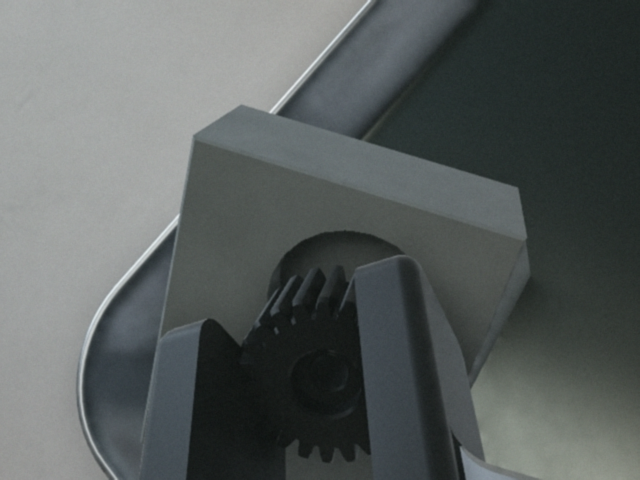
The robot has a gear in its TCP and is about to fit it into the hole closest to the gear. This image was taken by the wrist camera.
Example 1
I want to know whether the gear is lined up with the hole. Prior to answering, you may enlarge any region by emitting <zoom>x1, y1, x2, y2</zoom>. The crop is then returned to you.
<zoom>200, 120, 560, 480</zoom>
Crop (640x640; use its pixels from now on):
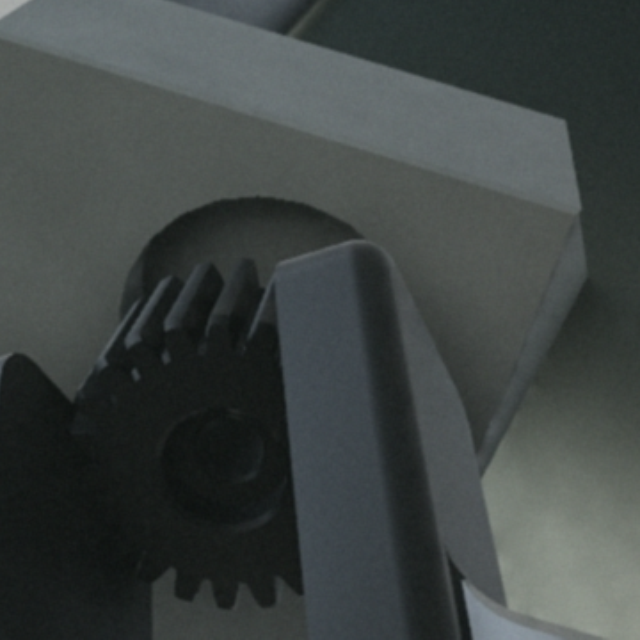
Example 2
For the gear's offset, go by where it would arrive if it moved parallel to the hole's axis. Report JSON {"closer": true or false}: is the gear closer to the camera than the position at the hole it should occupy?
{"closer": false}
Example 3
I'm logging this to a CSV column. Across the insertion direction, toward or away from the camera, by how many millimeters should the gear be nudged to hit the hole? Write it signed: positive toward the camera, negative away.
1.6
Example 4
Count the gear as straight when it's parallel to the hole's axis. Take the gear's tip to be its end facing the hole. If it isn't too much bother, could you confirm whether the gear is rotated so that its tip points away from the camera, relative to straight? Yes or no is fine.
Yes
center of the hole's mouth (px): [265, 337]
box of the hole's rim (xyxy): [120, 196, 416, 465]
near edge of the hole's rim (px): [311, 206]
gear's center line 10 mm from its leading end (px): [226, 458]
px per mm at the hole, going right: 12.7
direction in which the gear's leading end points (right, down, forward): [0.18, -0.29, 0.94]
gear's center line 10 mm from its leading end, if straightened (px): [222, 468]
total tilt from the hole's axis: 5 degrees
